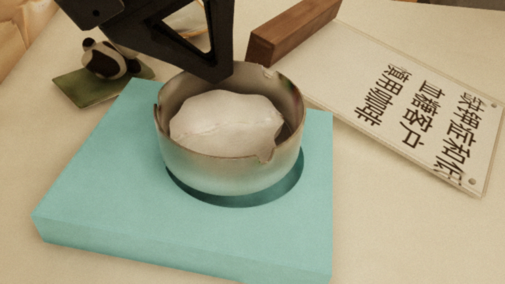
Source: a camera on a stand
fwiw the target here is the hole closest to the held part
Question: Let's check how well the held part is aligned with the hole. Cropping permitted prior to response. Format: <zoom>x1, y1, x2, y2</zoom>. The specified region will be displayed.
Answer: <zoom>120, 24, 380, 284</zoom>
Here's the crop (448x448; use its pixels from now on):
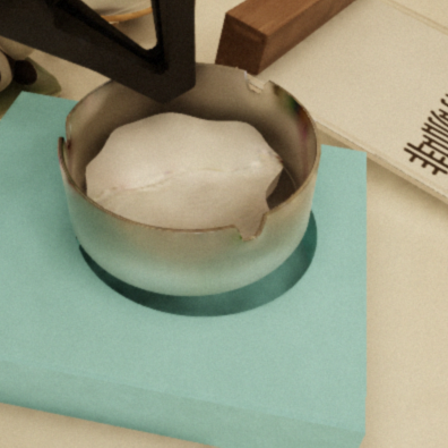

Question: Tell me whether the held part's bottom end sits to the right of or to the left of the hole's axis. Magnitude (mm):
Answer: left, 2.8 mm

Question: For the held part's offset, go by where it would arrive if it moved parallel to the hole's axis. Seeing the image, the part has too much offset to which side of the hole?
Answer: The left

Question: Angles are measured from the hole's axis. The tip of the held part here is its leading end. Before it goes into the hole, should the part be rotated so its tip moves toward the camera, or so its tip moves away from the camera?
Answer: It should be rotated so its tip moves toward the camera.

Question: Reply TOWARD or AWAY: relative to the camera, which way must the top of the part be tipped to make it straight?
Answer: AWAY

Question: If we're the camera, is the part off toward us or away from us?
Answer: away from us
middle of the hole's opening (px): [198, 218]
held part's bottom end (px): [191, 202]
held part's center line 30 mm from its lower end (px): [190, 135]
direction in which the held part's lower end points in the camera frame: [-0.04, 0.70, 0.72]
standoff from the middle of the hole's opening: 5.0 mm
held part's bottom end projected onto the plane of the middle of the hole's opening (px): [190, 213]
